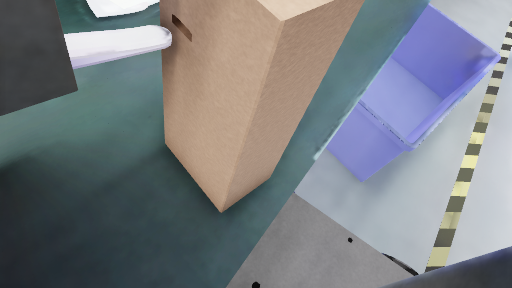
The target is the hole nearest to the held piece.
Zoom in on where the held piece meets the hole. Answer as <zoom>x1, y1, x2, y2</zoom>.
<zoom>70, 0, 220, 150</zoom>
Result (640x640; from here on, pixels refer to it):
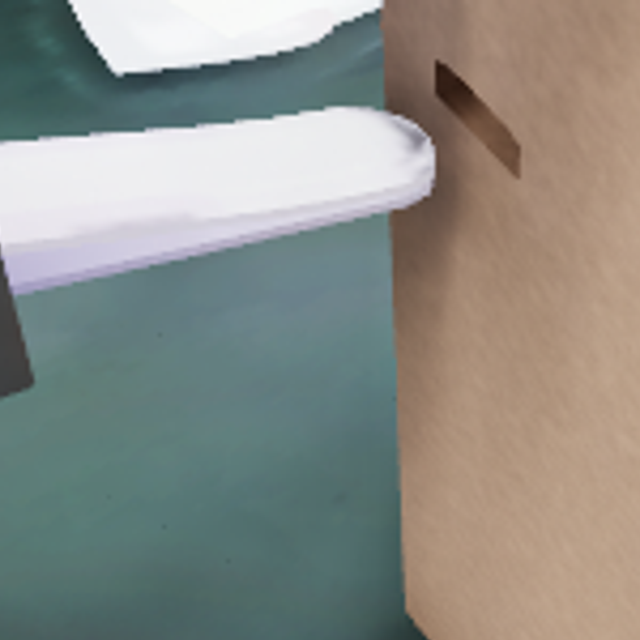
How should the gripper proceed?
Tilt the held piece's tail end 8 deg down in the image and 8 deg away from the camera, pivoting on its leading end. Roll it 2 deg clockwise, as seen from its tail end. Move the held piece 0.7 mm up in the image and 7.9 mm towards the camera. Then push it straight in.
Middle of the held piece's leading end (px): (421, 145)
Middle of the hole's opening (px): (476, 116)
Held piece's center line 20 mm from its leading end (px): (185, 184)
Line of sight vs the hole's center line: 63 deg
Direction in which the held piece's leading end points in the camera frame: [0.68, -0.36, 0.64]
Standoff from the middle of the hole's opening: 1.6 mm
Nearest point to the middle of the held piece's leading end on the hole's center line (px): (458, 122)
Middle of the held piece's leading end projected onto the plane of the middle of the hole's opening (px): (439, 139)
